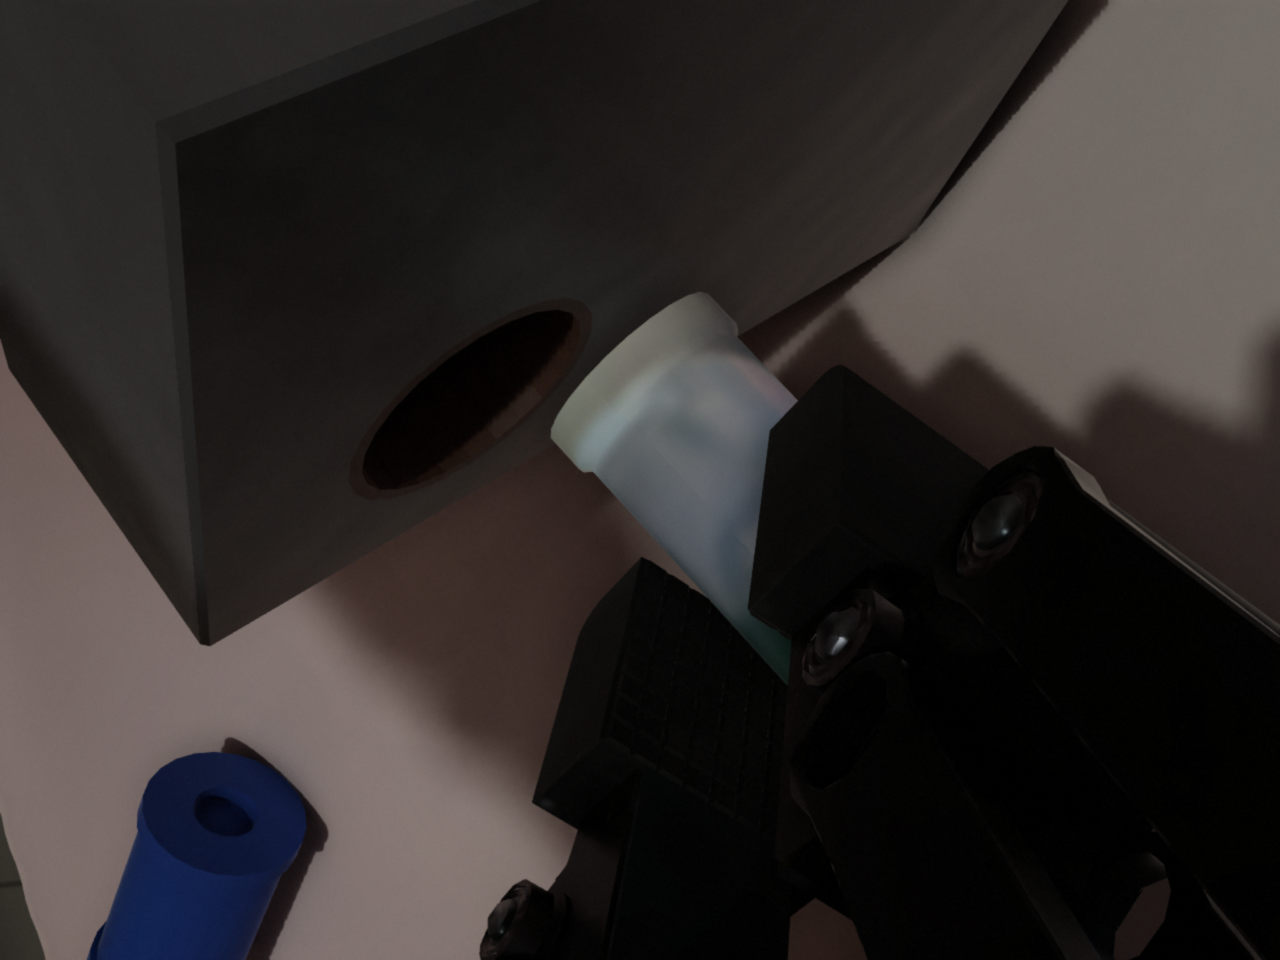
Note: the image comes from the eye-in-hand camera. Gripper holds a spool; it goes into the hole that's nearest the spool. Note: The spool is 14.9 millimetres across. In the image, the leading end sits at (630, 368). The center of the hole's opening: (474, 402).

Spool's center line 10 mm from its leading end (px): (726, 471)
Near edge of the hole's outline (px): (436, 368)
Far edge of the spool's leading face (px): (641, 389)
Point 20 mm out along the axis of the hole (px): (662, 639)
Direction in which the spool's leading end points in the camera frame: [-0.67, -0.73, 0.16]
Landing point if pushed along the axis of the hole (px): (606, 339)

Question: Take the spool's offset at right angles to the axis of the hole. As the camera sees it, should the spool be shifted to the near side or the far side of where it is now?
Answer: the near side

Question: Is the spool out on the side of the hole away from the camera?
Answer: Yes

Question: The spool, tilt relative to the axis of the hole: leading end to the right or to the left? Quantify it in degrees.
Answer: Left, 3 deg

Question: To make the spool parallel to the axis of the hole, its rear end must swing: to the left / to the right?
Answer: Left

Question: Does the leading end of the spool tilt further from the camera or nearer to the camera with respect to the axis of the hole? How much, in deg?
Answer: Nearer, 4 deg

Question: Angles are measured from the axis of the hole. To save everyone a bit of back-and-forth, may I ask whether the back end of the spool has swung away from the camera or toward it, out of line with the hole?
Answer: Away

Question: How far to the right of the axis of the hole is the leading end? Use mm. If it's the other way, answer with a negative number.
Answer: 10

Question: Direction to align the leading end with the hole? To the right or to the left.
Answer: Left
